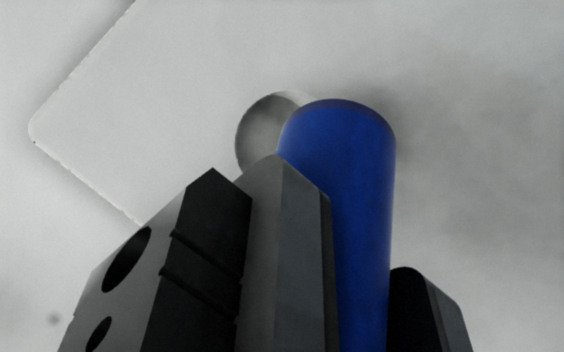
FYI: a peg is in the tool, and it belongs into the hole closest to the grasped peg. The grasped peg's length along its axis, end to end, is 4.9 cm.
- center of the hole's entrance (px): (287, 144)
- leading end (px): (337, 143)
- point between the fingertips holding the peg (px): (303, 317)
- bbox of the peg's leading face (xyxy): [280, 96, 396, 185]
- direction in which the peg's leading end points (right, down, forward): [0.17, -0.69, 0.71]
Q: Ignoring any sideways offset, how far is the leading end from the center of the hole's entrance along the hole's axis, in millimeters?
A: Hard to tell from nearly end-on: about 5 to 16 mm. A look from the side would help.
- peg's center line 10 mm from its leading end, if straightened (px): (363, 147)
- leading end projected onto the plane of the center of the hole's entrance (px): (312, 140)
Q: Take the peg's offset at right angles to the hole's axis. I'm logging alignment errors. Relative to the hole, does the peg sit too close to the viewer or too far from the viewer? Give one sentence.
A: It sits too far from the viewer.
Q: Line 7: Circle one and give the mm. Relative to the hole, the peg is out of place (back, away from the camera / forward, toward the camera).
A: Back, away from the camera, 3.8 mm
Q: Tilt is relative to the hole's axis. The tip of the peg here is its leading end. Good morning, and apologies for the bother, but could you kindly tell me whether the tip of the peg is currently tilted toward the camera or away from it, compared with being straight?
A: Away
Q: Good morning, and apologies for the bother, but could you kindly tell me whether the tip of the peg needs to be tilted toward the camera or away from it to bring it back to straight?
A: Toward
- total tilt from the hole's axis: 44.7°
